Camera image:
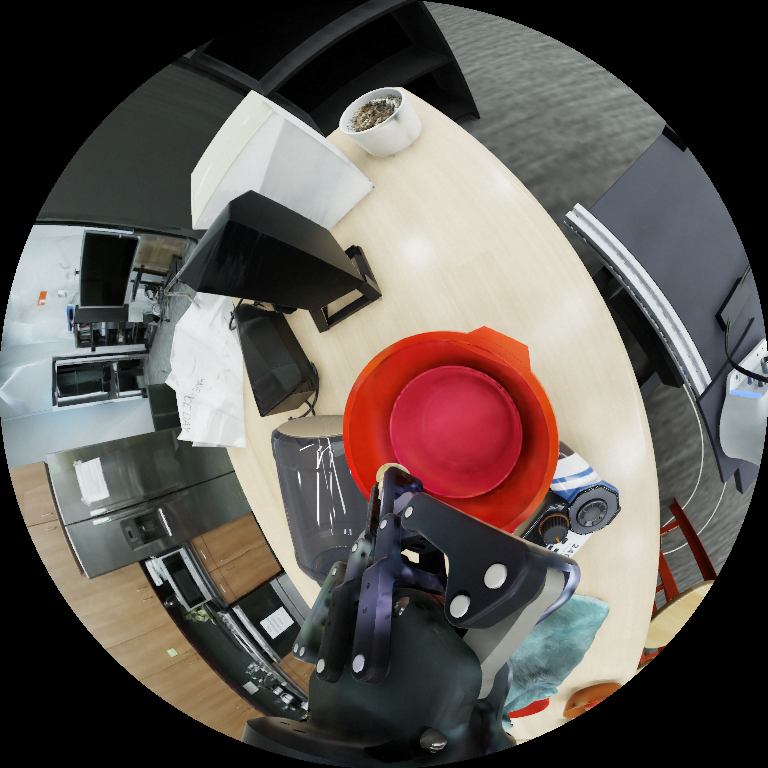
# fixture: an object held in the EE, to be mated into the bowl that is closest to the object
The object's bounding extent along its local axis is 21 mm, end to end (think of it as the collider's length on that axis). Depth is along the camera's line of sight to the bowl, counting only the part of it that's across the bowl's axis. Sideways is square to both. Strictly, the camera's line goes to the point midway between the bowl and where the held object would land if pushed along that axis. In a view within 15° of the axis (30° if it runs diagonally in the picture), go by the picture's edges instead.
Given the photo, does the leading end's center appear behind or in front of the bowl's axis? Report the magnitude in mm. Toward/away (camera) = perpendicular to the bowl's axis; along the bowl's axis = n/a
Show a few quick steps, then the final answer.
Leading end at (393, 478), bowl at (437, 452)
Gap along the axis ≈ 20.5 mm
Pushed straight in, it lands at (408, 465)
Its miss has a component of 30.7 px away from the viewer
Scale that way ≈ 1.36 px/mm
Offset = 30.7 / 1.36 = 22.6 mm
Answer: 22.6 mm behind
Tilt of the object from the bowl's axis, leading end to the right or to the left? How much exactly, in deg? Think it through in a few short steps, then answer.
Leading end at (393, 478)
10 mm back along its center line: (390, 487)
If it were straight, that would be at (385, 485)
The difference has a component of 4.5 px to the right
At about 1.76 px/mm, that's 4.5 / 1.76 = 2.6 mm
Its tail end leans asin(2.6 / 10) = 15° that way, so its leading end points to the left
Answer: 15° left
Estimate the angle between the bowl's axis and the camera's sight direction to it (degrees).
27
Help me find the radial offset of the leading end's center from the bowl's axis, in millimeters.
23.6
